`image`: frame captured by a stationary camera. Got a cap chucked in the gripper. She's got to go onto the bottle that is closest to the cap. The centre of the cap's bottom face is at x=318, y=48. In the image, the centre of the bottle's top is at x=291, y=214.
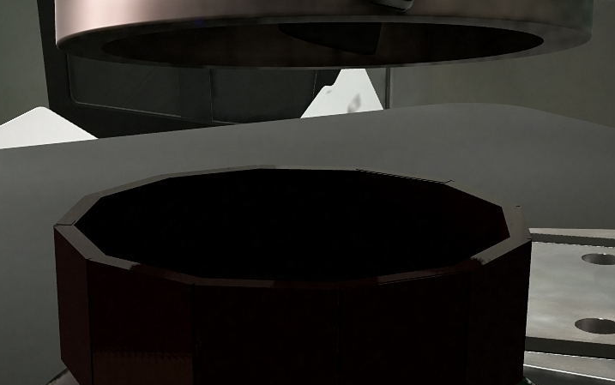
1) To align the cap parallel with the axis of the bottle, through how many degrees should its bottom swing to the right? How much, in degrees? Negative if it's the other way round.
-1

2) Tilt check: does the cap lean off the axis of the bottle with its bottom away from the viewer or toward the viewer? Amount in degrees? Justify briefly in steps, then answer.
If it were straight, the cap would be seen about 83° from end-on
It's seen about 96° from end-on
Its tail end leans 96 - 83 = 13° away from the viewer, so its bottom points toward the viewer
Answer: toward, 13 deg

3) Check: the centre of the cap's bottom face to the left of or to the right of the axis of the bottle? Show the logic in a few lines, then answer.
Bottom at x=318, y=48, bottle at x=291, y=214
Gap along the axis ≈ 16.0 mm
Pushed straight on, it lands at x=316, y=197
Its miss has a component of 25.6 px to the right
Scale that way ≈ 9.5 px/mm
Offset = 25.6 / 9.5 = 2.7 mm
Answer: right

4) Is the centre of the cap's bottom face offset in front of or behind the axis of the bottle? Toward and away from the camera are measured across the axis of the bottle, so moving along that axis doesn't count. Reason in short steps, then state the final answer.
Bottom at x=318, y=48, bottle at x=291, y=214
Gap along the axis ≈ 16.0 mm
Pushed straight on, it lands at x=316, y=197
Its miss has a component of 17.2 px away from the viewer
Scale that way ≈ 2.38 px/mm
Offset = 17.2 / 2.38 = 7.2 mm
Answer: behind
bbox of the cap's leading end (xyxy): [56, 15, 590, 70]
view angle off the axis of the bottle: 75 deg
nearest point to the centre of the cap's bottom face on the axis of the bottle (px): x=292, y=58
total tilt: 13 deg
